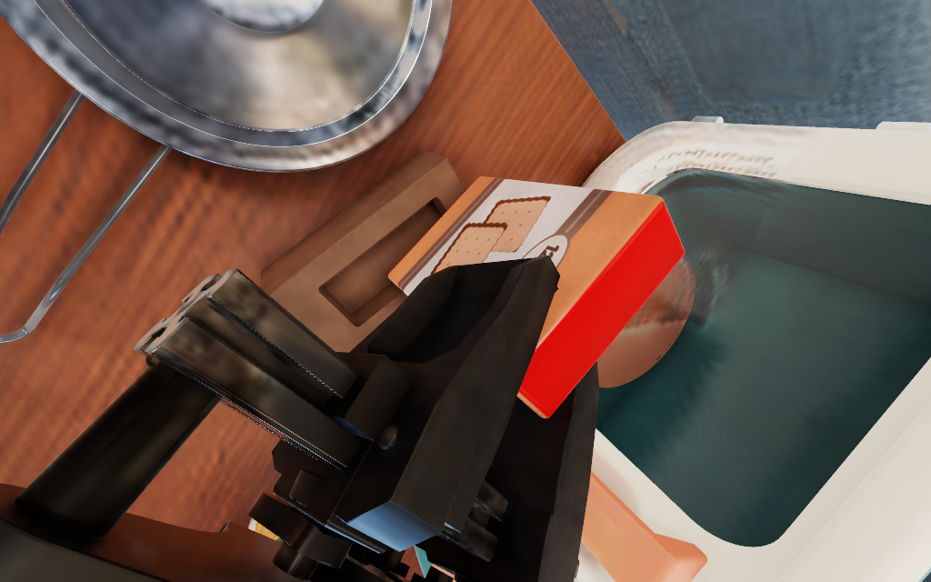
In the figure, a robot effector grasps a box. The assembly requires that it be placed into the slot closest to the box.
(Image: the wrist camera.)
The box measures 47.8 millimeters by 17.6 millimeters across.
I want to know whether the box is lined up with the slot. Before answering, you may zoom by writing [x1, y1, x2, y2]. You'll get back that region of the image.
[180, 20, 660, 500]
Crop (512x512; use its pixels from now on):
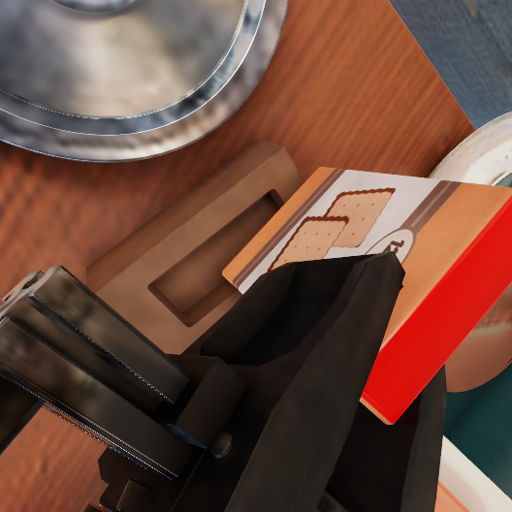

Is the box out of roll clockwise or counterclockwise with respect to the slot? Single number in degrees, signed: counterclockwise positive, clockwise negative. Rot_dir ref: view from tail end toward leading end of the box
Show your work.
Across its leading end, its midline runs from (237, 288) to (333, 184)
Matched to the slot, that would run from (231, 282) to (337, 191)
So it's rolled about 7° counterclockwise
Final answer: 7

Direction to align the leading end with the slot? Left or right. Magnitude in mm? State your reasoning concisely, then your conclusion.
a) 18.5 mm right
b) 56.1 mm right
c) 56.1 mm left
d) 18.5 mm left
Leading end at (286, 235), slot at (230, 259)
Gap along the axis ≈ 4.2 mm
Pushed straight in, it lands at (281, 231)
Its miss has a component of 52.7 px right
Scale that way ≈ 2.85 px/mm
Offset = 52.7 / 2.85 = 18.5 mm
Final answer: d

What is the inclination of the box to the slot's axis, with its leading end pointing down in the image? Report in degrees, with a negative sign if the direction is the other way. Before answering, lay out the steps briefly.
Leading end at (286, 235)
50 mm back along its center line: (378, 277)
If it were straight, that would be at (368, 298)
The difference has a component of 18.7 px up in the image
At about 3.85 px/mm, that's 18.7 / 3.85 = 4.9 mm
Its tail end leans asin(4.9 / 50) = 6° that way, so its leading end points down in the image
Final answer: 6

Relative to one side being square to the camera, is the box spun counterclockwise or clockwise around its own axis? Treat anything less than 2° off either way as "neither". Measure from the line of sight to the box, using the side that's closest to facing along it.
Clockwise

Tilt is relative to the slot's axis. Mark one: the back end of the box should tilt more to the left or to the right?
left

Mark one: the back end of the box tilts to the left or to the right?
right

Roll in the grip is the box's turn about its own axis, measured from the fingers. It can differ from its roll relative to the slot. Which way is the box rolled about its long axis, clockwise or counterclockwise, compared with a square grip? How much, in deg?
6° counterclockwise

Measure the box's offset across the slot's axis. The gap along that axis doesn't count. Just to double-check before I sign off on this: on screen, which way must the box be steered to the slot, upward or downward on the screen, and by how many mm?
Downward, 7.1 mm

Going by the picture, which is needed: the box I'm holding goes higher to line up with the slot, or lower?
lower

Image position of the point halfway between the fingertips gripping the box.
(369, 314)

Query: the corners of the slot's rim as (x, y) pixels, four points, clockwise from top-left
(145, 287), (274, 187), (305, 236), (188, 328)

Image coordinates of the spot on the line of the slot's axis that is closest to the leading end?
(234, 264)
